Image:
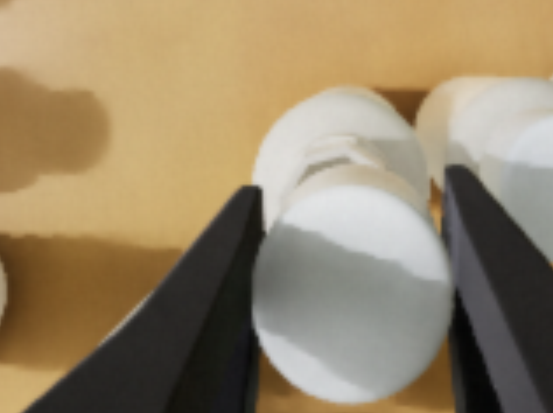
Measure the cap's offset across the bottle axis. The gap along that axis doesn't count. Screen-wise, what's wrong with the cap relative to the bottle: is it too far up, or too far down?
It's too far down on the screen.
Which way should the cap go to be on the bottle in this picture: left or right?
left
